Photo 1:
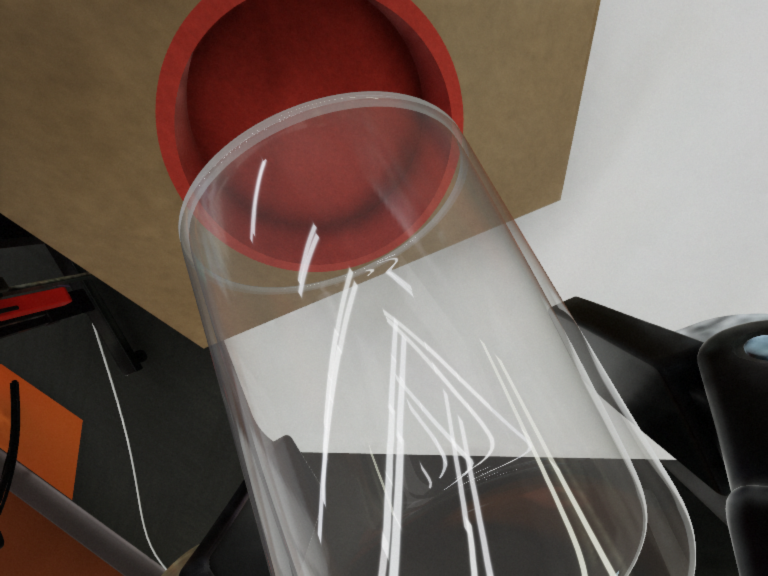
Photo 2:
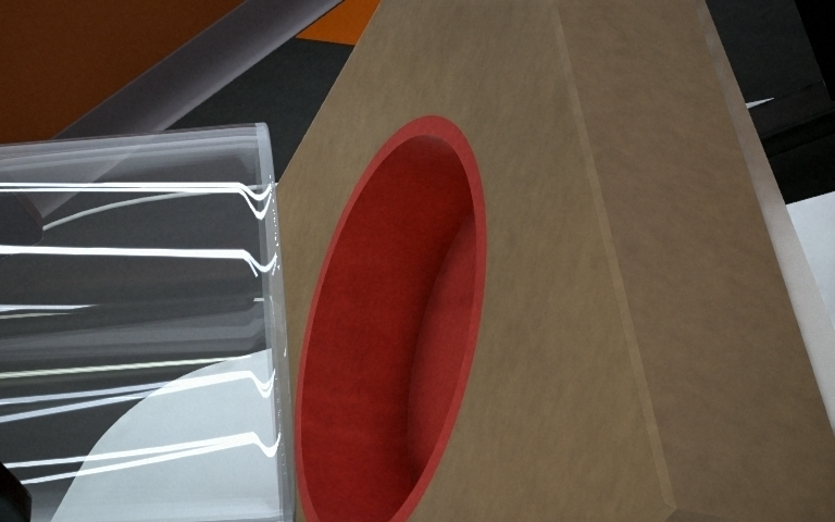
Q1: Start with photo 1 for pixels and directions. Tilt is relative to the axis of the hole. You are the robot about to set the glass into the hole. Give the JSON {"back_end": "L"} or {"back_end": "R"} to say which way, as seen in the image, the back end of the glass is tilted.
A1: {"back_end": "R"}
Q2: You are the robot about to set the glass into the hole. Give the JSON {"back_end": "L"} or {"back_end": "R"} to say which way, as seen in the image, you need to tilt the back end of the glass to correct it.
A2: {"back_end": "L"}
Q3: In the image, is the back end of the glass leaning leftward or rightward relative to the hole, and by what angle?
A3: Rightward, 3°
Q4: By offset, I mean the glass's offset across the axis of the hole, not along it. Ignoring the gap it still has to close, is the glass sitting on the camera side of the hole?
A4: No
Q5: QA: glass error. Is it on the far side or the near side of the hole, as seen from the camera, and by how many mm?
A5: Far side, 8 mm
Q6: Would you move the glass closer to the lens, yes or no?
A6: Yes
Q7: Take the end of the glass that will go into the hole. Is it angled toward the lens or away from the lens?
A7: Toward the lens
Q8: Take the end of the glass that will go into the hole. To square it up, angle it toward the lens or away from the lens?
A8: Away from the lens
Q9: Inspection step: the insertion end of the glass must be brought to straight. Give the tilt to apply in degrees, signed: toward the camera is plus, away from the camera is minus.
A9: -23°
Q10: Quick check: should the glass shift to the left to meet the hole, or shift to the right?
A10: It should shift to the right.
